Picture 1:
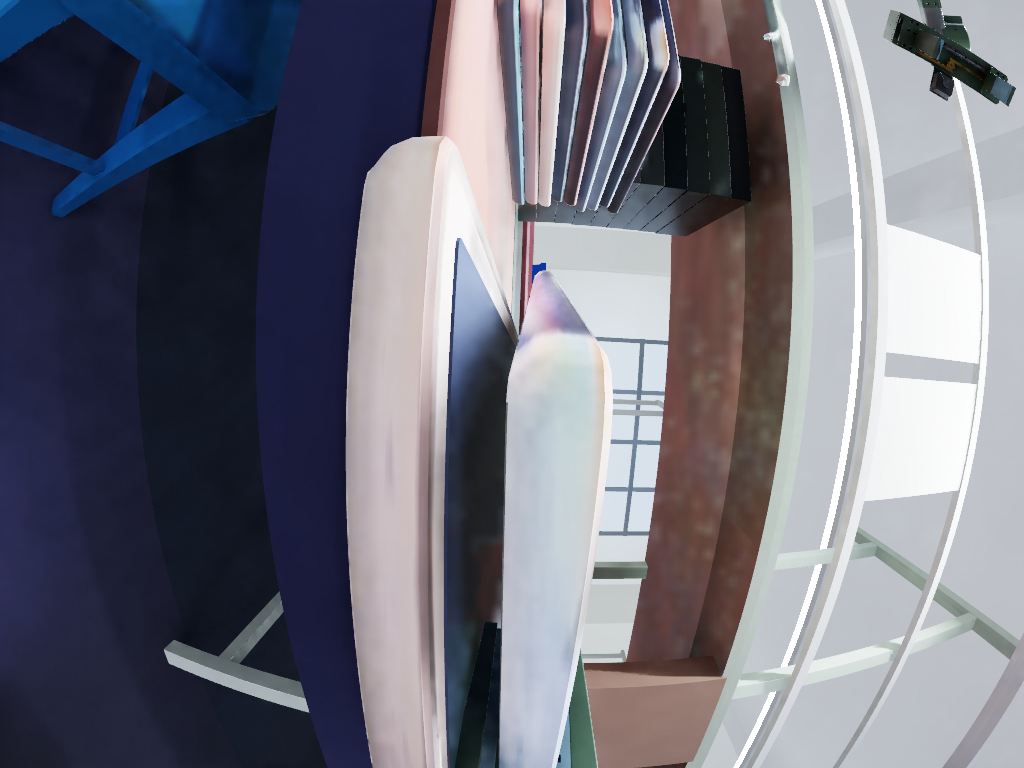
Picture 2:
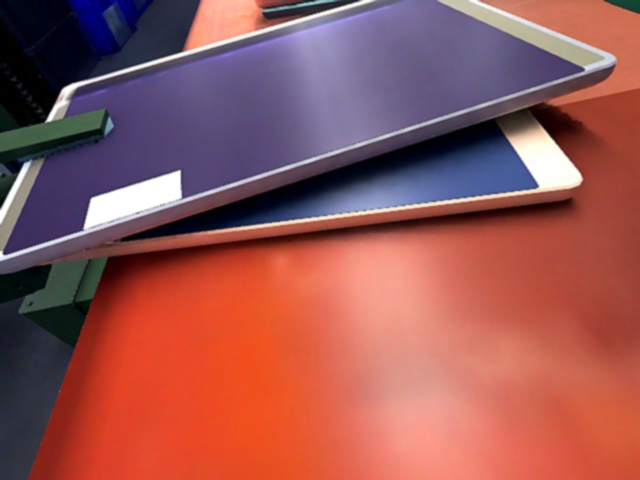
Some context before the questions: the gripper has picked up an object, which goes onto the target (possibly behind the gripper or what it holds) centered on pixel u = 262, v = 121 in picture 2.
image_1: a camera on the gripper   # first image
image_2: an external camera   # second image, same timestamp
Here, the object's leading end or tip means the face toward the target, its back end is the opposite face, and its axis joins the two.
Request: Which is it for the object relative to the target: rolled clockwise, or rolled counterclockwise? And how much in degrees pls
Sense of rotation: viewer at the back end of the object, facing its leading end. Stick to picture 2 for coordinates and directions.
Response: counterclockwise, 15°
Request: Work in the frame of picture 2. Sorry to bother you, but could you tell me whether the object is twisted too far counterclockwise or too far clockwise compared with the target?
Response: Counterclockwise
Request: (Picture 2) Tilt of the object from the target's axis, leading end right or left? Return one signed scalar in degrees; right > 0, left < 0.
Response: 0
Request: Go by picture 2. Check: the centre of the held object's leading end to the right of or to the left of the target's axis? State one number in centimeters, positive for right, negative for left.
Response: +1.6
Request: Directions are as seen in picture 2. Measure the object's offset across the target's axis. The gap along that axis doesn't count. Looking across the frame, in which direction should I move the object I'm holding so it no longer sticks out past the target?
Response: To the left.
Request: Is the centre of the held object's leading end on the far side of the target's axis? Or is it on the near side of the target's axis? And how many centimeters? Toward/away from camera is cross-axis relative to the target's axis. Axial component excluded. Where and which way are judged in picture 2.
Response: far side, 0.9 cm
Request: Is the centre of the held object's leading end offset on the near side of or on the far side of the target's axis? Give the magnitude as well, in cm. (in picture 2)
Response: far side, 0.9 cm
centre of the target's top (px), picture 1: [500, 512]
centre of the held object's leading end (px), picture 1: [523, 481]
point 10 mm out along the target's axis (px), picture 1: [523, 513]
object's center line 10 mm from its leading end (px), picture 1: [545, 482]
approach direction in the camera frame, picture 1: [-1.00, -0.04, 0.04]
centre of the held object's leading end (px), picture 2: [282, 94]
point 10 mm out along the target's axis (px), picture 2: [257, 106]
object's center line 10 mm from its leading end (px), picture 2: [278, 78]
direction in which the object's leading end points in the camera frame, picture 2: [0.16, 0.66, 0.74]
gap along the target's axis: 1.0 cm
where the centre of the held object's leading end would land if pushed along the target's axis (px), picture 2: [285, 108]
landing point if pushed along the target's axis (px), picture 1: [503, 480]
